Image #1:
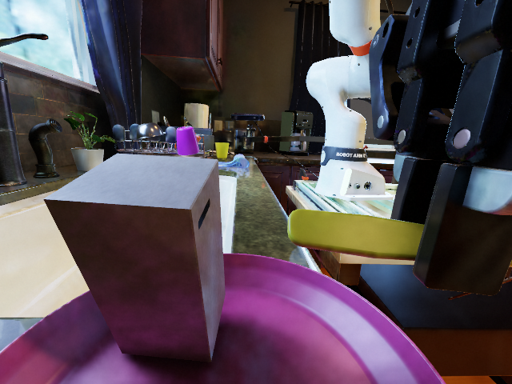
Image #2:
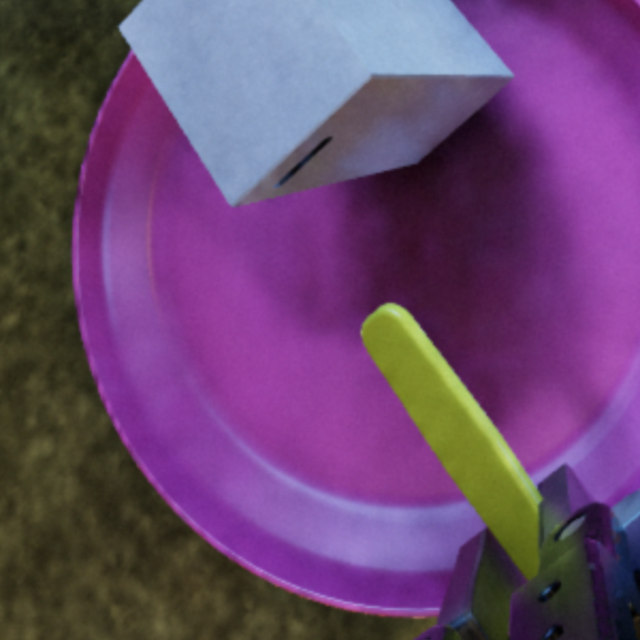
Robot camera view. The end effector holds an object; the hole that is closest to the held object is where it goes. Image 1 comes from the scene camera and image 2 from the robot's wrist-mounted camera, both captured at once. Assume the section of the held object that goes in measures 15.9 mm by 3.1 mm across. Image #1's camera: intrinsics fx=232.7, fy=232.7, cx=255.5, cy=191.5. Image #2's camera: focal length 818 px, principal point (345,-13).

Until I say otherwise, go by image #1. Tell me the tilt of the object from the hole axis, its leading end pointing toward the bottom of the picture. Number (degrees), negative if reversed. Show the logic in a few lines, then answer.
Leading end at (287,225)
30 mm back along its center line: (373,236)
If it were straight, that would be at (374,231)
The difference has a component of 5.2 px toward the bottom of the picture
At about 2.91 px/mm, that's 5.2 / 2.91 = 1.8 mm
Its back end leans asin(1.8 / 30) = 3° that way, so its leading end points toward the top of the picture
Answer: -3
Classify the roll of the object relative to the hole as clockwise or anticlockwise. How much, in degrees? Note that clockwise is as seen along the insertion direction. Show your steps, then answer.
Across its leading end, its midline runs from (287,240) to (288,211)
Matched to the hole, that would run from (288,236) to (287,215)
So it's rolled about 23° anticlockwise
Answer: Anticlockwise, 23 degrees
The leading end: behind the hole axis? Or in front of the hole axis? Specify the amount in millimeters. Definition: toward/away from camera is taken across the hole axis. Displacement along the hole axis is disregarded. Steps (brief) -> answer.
Image #1: leading end at (287,225), hole at (204,212)
Image #2: leading end at (373,312), hole at (302,162)
Let g be the gap along the axis, d the offset away from image #1's camera, and s the offset downward in image #1
s ≈ 2.4 mm
In image #1 it looks 28.9 mm out along the axis: 0.97 g + 0.25 d = 28.9
In image #2 it looks -4.8 mm across the axis (right is positive): 0.98 d - 0.17 s = -4.8
Solving: g = 30.9 mm, d = -4.5 mm
Answer: In front, 4.5 mm
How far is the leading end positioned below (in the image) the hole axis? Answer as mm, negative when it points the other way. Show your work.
Leading end at (287,225), hole at (204,212)
Gap along the axis ≈ 31.1 mm
Pushed straight in, it lands at (200,219)
Its miss has a component of 6.5 px toward the bottom of the picture
Scale that way ≈ 2.73 px/mm
Offset = 6.5 / 2.73 = 2.4 mm
Answer: 2.4
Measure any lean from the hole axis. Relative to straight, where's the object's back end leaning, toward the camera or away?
It's leaning away from the camera.
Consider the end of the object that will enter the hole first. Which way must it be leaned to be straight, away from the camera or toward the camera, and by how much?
Away from the camera, 2°
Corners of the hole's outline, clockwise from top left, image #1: (209,197), (210,204), (198,230), (197,222)
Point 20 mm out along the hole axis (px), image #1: (257,216)
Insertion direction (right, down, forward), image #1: [-1.00, -0.06, 0.05]
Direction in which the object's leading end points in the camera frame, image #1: [-0.99, -0.13, 0.02]
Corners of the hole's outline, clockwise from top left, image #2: (271,188), (326,137), (335,136), (280,186)
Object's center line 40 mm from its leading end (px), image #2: (512,510)
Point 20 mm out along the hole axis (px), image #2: (360,246)
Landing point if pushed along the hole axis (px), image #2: (284,178)
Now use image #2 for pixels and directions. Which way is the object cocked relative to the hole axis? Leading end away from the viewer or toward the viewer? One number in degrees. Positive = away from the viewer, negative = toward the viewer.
-4
